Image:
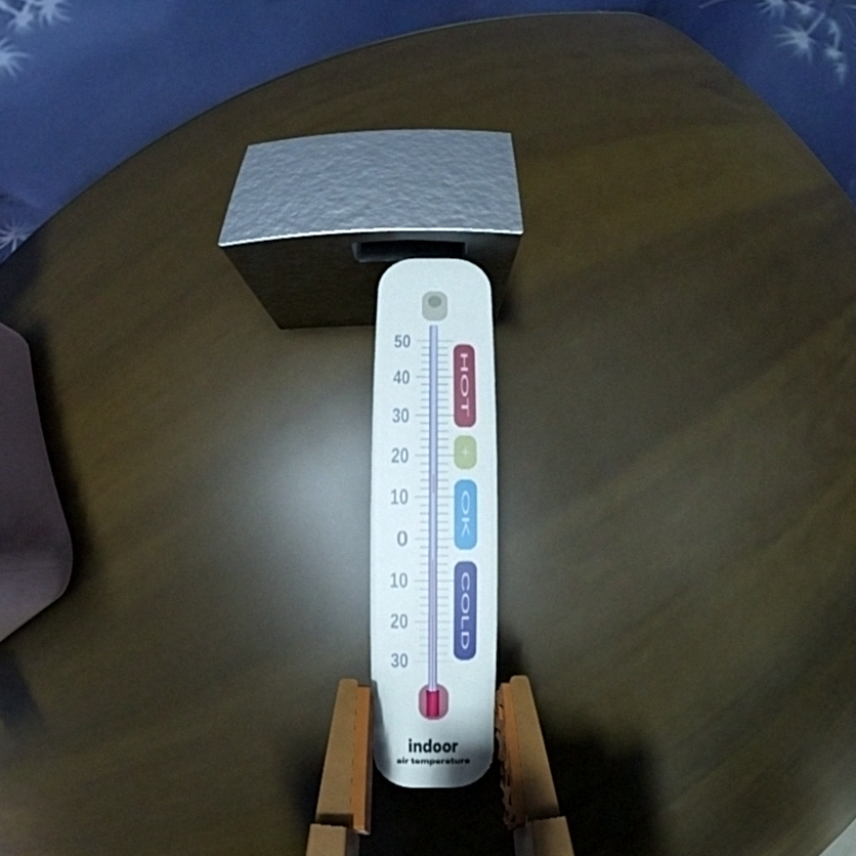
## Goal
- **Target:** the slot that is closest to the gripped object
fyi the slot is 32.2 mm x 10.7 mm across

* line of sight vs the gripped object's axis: 56.2°
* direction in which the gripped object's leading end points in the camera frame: [0.00, -0.99, 0.12]
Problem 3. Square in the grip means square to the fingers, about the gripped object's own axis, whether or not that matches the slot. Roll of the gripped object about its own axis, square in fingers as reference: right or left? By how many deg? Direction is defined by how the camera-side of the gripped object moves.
left, 1.4°
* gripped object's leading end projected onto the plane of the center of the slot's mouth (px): (434, 257)
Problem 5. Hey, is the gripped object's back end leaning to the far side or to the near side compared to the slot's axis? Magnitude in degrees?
near side, 0.1°
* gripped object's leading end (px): (434, 265)
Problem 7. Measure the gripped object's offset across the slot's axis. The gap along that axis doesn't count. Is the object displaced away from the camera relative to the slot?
Yes
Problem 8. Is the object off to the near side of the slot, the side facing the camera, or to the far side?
far
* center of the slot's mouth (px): (409, 250)
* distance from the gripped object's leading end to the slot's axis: 8.0 mm
